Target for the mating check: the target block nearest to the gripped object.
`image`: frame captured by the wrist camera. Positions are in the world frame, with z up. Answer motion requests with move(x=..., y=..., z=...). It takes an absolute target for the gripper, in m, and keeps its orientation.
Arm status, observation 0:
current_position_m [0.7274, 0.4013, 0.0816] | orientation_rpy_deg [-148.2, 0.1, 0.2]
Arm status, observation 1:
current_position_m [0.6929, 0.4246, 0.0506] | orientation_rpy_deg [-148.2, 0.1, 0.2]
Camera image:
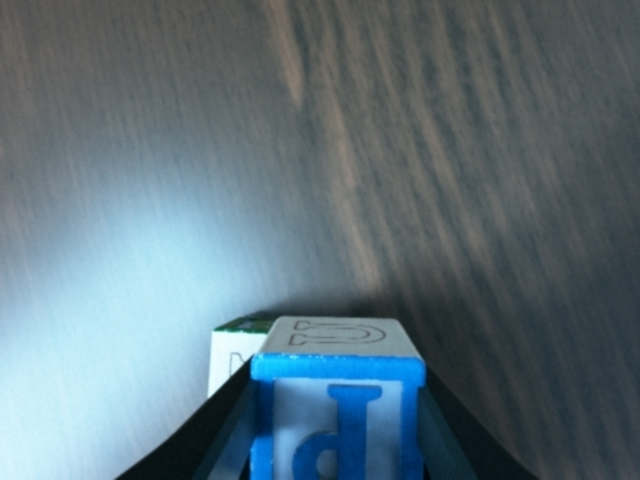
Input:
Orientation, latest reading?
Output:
[-148.2, 0.1, 0.2]
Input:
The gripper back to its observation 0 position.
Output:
move(x=0.7274, y=0.4013, z=0.0816)
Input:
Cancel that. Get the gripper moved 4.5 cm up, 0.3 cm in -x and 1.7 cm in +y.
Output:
move(x=0.6899, y=0.4416, z=0.0956)
